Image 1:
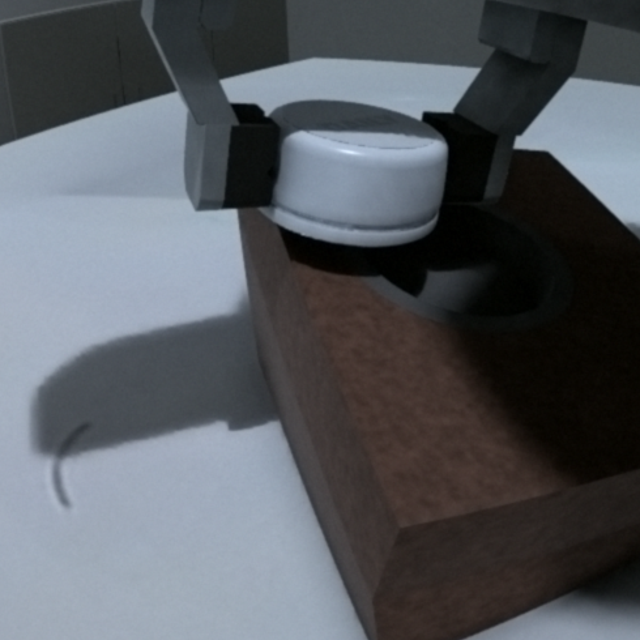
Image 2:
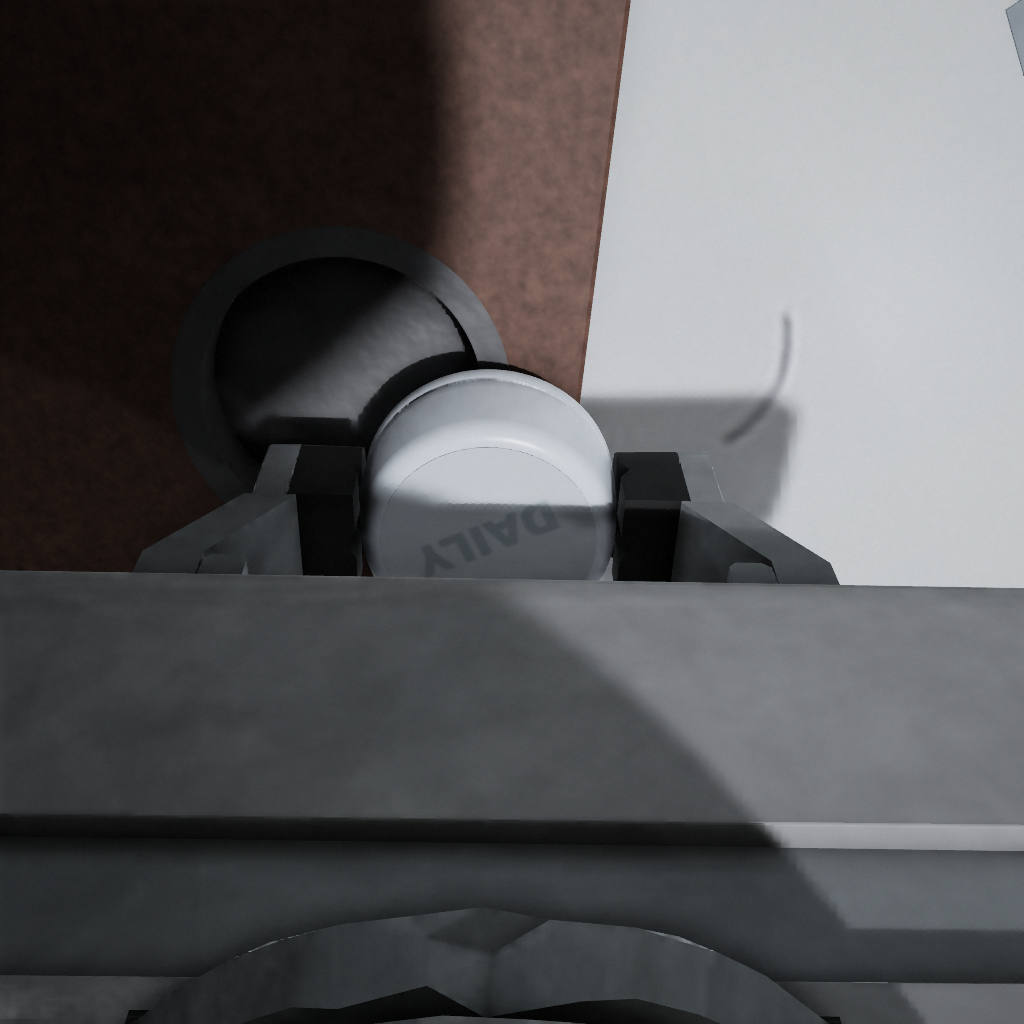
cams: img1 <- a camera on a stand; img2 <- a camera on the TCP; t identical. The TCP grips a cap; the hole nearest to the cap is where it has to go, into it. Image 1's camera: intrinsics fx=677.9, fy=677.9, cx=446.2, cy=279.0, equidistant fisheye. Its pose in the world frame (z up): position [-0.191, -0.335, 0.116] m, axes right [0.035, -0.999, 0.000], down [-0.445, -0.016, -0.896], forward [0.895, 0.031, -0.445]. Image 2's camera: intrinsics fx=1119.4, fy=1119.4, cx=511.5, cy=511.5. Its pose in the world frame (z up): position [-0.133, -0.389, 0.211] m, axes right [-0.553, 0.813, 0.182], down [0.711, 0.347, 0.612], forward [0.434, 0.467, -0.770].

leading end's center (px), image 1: (344, 205)
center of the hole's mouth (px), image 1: (458, 250)
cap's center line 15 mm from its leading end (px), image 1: (356, 139)
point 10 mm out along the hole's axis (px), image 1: (470, 212)
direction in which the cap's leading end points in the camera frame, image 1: [-0.21, 0.87, 0.45]
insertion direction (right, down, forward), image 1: [-0.25, 0.80, 0.55]
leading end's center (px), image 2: (489, 481)
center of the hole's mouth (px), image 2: (342, 398)
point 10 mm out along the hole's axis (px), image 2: (335, 418)
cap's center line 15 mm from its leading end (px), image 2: (488, 529)
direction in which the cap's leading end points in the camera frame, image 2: [-0.01, -0.52, 0.86]
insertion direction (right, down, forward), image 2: [-0.04, -0.40, 0.91]
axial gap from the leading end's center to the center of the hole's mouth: 5.4 mm
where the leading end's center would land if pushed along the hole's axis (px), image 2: (488, 468)
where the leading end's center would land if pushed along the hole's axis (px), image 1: (340, 226)
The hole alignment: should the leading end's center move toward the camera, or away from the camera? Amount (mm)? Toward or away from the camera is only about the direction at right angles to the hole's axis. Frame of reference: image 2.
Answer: toward, 9.0 mm
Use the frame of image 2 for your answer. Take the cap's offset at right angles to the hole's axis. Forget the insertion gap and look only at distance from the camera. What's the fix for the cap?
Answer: Move it toward the camera.
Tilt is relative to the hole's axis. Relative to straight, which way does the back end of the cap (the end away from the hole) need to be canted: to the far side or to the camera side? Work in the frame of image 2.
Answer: Camera side
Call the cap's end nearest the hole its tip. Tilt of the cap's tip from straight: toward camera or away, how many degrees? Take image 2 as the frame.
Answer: Toward, 8°
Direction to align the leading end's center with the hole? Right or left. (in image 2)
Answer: left
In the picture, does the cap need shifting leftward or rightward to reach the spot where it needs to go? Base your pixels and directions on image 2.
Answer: It needs shifting leftward.
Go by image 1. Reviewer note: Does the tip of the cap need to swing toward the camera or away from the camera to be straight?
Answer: The tip needs to swing 7° away from the camera.
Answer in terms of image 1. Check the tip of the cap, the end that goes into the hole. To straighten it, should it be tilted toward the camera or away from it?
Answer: Away from it
